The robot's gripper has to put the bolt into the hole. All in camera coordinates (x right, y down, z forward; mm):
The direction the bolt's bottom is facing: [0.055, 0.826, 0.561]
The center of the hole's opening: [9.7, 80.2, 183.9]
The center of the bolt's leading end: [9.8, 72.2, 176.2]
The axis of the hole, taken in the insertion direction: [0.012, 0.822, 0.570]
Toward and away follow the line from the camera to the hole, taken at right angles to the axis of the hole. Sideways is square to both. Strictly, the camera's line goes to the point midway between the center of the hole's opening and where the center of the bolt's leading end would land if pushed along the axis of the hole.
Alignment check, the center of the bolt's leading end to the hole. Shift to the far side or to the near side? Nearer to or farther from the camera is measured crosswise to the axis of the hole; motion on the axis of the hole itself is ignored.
Far side
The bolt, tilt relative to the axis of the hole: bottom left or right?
Right
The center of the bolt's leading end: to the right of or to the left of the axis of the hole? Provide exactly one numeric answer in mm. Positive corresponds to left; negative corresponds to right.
-0.4
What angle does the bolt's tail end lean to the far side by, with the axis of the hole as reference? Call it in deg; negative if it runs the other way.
0
